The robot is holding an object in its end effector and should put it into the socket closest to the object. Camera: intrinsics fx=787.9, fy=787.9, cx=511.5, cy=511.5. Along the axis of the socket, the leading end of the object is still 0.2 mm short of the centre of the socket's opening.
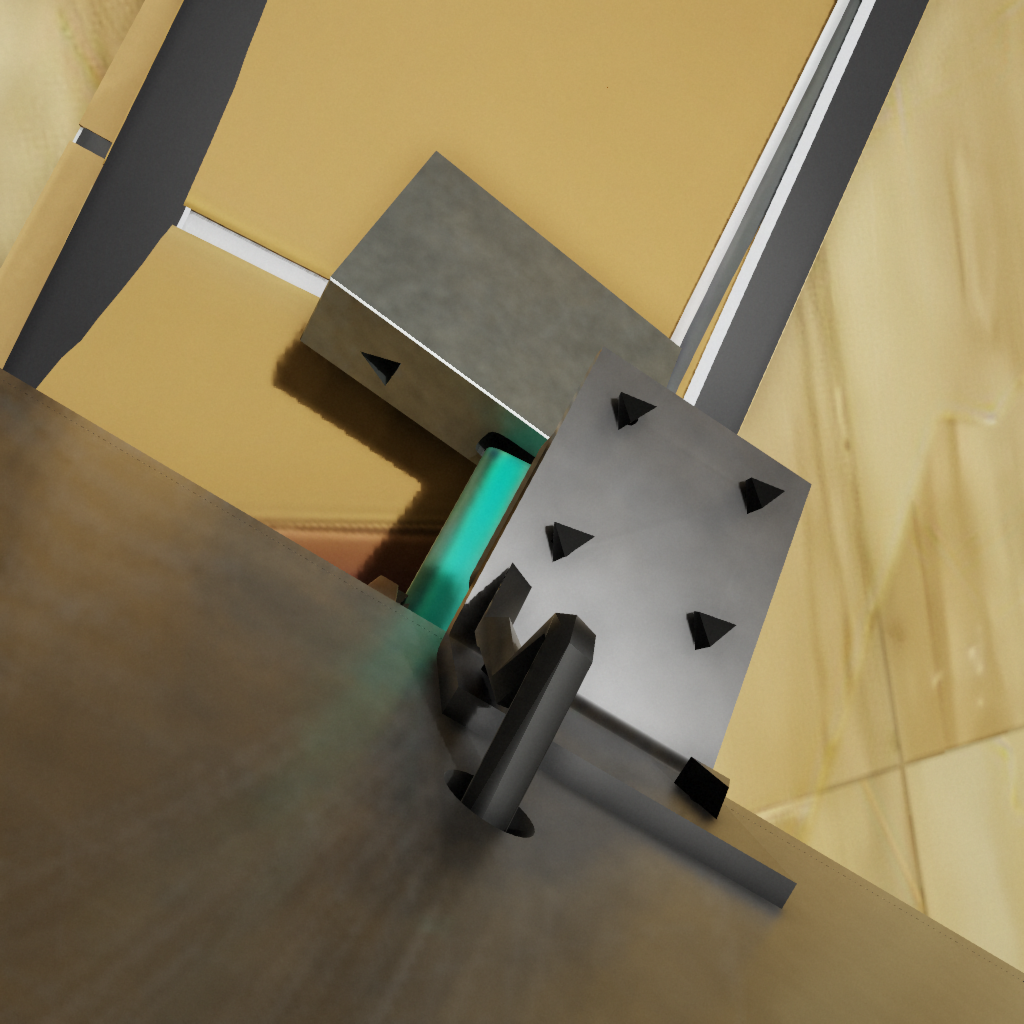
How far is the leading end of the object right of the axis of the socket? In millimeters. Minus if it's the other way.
1.9
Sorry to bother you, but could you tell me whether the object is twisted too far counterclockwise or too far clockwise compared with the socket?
Counterclockwise
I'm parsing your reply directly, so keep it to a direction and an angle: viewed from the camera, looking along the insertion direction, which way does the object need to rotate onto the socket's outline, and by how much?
clockwise 14°
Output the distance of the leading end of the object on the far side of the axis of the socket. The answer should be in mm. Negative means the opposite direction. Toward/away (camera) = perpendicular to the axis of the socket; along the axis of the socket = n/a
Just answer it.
0.8
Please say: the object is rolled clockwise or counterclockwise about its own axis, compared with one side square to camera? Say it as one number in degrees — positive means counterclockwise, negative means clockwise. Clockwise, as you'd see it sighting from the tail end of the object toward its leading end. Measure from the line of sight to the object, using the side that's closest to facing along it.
-1
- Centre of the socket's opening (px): [520, 466]
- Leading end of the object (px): [526, 472]
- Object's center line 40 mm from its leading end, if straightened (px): [460, 606]
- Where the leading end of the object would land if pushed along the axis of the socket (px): [526, 471]
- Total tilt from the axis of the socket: 1 degree
